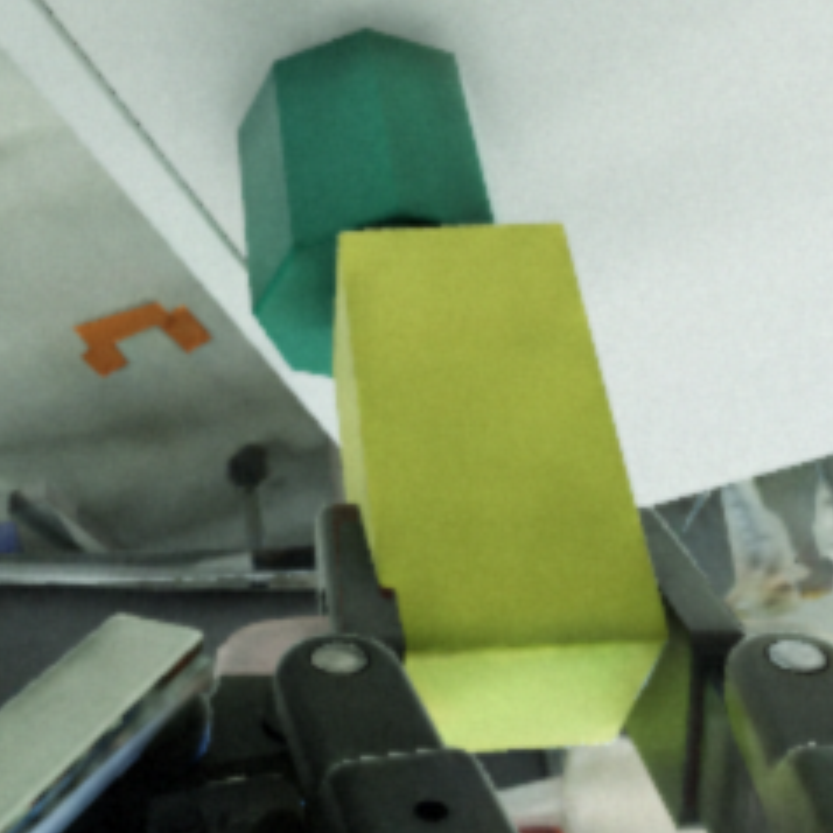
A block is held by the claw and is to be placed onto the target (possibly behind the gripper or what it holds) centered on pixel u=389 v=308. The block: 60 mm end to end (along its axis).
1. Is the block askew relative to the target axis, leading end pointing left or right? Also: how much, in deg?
Right, 1°

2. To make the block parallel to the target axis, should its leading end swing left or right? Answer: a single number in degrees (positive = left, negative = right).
1

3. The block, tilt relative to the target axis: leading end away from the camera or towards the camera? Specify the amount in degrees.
0°

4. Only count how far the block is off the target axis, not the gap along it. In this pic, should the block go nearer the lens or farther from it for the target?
Farther

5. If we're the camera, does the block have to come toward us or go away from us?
away from us

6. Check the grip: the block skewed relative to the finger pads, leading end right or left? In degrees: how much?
Left, 2°

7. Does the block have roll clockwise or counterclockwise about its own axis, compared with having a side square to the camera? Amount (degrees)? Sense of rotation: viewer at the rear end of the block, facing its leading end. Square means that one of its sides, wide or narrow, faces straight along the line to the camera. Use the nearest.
Clockwise, 12°

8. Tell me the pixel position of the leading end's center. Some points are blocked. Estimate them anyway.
(440, 296)

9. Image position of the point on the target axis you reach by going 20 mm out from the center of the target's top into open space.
(407, 421)

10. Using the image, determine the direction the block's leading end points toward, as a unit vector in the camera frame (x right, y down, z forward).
[-0.05, -0.79, 0.61]

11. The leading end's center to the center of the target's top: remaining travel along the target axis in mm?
4.1 mm

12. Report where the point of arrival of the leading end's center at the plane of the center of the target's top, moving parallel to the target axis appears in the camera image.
(436, 274)

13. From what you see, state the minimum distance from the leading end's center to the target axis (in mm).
9.5 mm
